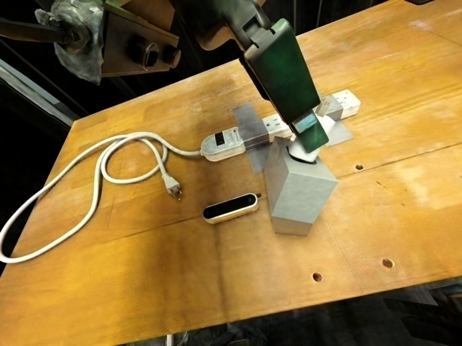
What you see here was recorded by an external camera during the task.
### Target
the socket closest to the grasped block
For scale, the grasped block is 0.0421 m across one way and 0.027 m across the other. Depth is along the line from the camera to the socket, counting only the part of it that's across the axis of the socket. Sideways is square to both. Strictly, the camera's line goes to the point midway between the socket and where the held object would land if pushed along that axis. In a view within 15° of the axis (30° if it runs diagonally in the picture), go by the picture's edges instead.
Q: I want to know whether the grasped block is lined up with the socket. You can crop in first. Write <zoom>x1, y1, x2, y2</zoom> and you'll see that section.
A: <zoom>250, 80, 360, 190</zoom>
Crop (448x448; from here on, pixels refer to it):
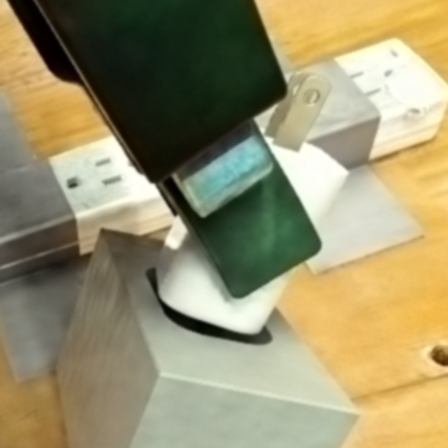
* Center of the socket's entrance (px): (204, 302)
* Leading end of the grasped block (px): (204, 294)
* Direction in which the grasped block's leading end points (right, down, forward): [-0.24, 0.83, 0.51]
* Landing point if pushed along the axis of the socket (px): (202, 299)
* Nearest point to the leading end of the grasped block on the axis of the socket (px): (207, 297)
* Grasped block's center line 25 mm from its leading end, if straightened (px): (241, 206)
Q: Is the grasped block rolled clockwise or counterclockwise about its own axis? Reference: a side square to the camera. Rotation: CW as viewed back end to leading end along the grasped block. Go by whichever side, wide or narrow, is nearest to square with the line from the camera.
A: Counterclockwise
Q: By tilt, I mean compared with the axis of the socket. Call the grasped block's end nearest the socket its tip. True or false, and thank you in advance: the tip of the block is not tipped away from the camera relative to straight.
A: True
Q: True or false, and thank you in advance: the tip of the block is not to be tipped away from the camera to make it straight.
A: False
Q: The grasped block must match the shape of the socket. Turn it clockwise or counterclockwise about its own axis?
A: Counterclockwise
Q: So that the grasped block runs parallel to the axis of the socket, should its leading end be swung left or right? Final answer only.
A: Right
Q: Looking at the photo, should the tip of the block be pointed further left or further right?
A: It should be pointed further right.
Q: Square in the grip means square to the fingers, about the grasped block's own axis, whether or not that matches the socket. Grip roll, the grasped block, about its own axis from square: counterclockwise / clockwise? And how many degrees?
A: 10° clockwise
